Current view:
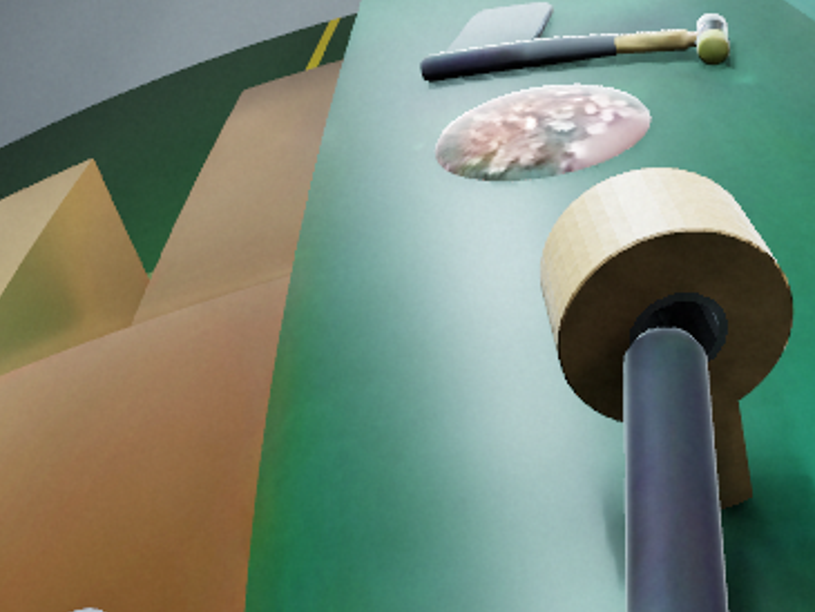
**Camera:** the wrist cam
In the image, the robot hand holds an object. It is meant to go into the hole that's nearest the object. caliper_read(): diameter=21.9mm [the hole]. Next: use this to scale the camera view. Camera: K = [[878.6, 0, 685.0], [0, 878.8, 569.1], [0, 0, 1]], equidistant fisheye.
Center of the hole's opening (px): (679, 335)
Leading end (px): (664, 350)
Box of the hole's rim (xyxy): [638, 301, 719, 368]
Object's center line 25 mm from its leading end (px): (668, 423)
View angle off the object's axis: 45 degrees
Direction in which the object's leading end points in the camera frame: [-0.05, -0.86, 0.51]
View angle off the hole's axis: 38 degrees
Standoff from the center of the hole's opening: 0.5 cm
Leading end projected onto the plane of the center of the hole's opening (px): (660, 339)
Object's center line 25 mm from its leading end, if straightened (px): (689, 410)

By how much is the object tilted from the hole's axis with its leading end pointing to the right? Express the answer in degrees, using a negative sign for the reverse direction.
14

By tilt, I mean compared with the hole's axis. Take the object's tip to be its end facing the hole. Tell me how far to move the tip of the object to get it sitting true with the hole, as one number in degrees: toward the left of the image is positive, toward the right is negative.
14°

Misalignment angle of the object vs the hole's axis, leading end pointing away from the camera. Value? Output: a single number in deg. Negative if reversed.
-5

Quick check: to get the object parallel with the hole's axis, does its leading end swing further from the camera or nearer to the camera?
Further
